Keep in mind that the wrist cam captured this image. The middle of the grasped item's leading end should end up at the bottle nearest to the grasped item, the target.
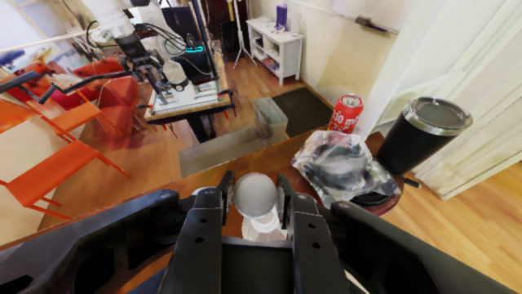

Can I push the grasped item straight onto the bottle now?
No. Swing the grasped item's rear end 4 degrees left and 15 degrees away from the camera, pivoting on its bottom. Move the grasped item 4.8 mm right and 7.9 mm away from the camera. Then slide it straight on.
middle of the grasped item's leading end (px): (254, 197)
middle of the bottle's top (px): (263, 212)
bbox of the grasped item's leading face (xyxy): [233, 177, 275, 219]
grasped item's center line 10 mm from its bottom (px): (254, 194)
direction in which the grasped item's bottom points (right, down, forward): [-0.05, 0.45, 0.89]
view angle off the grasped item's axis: 10 degrees
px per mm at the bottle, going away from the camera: 1.0

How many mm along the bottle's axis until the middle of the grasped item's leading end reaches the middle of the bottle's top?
Unclear from this far: roughly 46 to 66 mm. A closer look would settle it.
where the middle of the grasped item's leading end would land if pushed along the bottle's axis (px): (261, 221)
